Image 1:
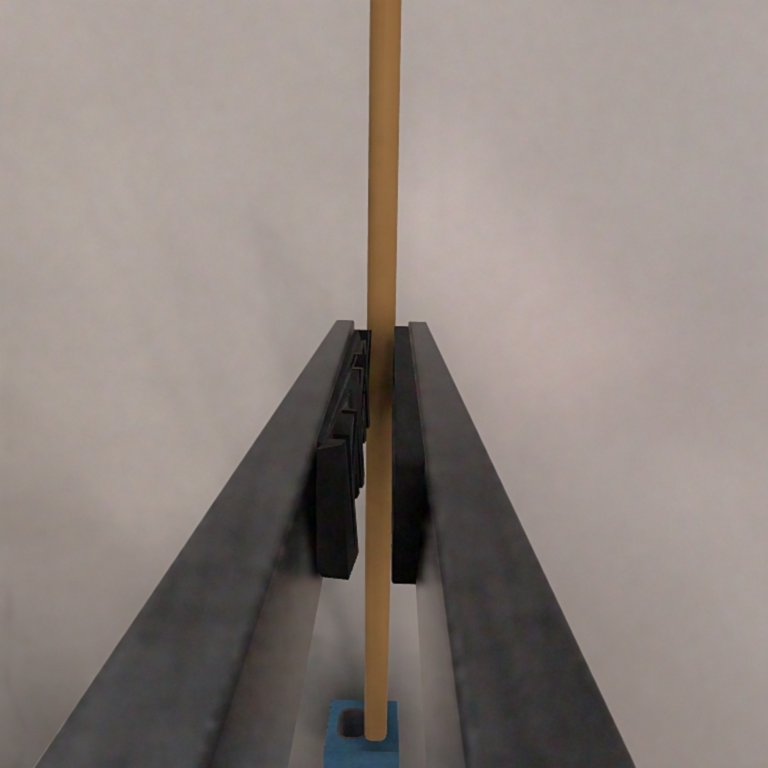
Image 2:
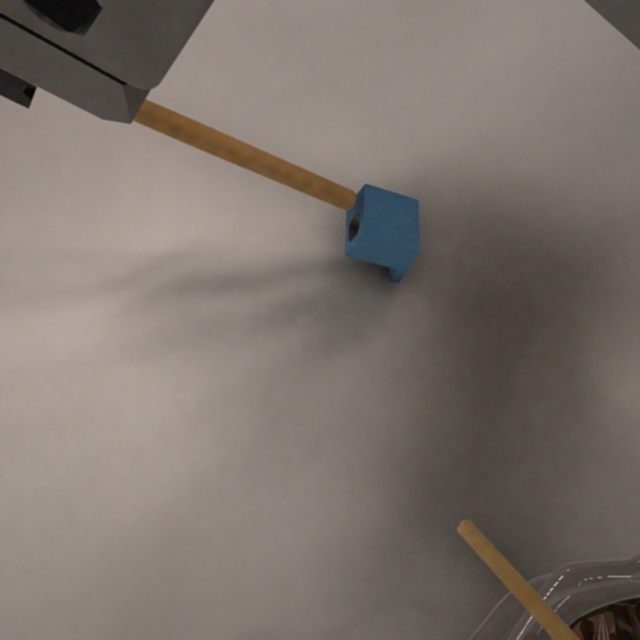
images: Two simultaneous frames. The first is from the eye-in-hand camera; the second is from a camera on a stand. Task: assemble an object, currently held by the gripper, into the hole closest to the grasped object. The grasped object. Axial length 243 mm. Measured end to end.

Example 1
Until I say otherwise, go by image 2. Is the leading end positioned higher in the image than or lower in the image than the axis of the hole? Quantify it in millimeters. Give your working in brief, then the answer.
Leading end at (352, 201), hole at (354, 227)
Gap along the axis ≈ 3.5 mm
Pushed straight in, it lands at (360, 204)
Its miss has a component of 24.1 px toward the top of the picture
Scale that way ≈ 2.62 px/mm
Offset = 24.1 / 2.62 = 9.2 mm
Final answer: Higher, 9.2 mm

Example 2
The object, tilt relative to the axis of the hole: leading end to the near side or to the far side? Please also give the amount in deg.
Far side, 7°

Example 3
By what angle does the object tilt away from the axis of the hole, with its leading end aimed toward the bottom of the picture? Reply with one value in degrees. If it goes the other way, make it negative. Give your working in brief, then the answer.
Leading end at (352, 201)
50 mm back along its center line: (231, 149)
If it were straight, that would be at (224, 164)
The difference has a component of 15.1 px toward the top of the picture
At about 2.97 px/mm, that's 15.1 / 2.97 = 5.1 mm
Its back end leans asin(5.1 / 50) = 6° that way, so its leading end points toward the bottom of the picture
Final answer: 6
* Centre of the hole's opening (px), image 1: (353, 723)
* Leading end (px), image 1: (375, 730)
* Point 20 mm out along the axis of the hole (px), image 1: (353, 669)
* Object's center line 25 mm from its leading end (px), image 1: (376, 672)
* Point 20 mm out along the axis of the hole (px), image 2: (306, 214)
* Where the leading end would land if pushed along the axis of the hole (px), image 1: (375, 739)

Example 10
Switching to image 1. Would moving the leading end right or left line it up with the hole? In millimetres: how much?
Left, 7.3 mm

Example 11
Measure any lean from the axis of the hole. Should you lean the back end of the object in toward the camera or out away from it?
away

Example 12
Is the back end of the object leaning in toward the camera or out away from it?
toward
